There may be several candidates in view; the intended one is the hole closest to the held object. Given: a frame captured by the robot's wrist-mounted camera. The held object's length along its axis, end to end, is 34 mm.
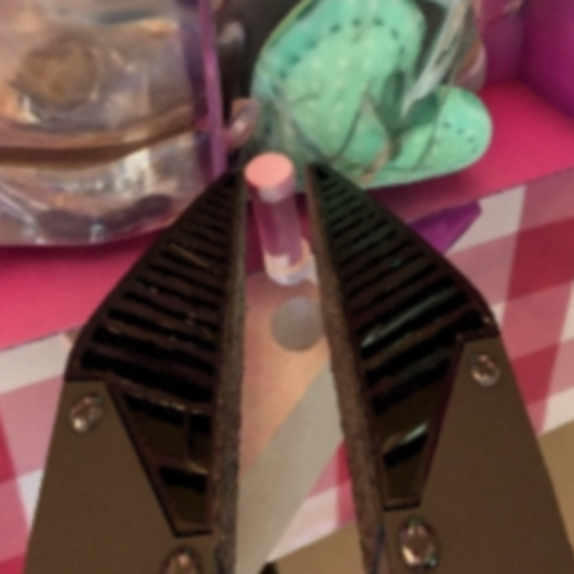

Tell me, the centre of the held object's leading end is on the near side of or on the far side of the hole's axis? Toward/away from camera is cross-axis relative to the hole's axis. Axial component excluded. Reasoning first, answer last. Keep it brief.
Leading end at x=289, y=266, hole at x=298, y=323
Gap along the axis ≈ 16.4 mm
Pushed straight in, it lands at x=296, y=308
Its miss has a component of 14.9 px to the far side
Scale that way ≈ 3.46 px/mm
Offset = 14.9 / 3.46 = 4.3 mm
Final answer: Far side
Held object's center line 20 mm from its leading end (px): x=281, y=208
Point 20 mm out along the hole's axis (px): x=290, y=270
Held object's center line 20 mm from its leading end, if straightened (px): x=280, y=209
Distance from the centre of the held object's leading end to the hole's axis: 4.3 mm
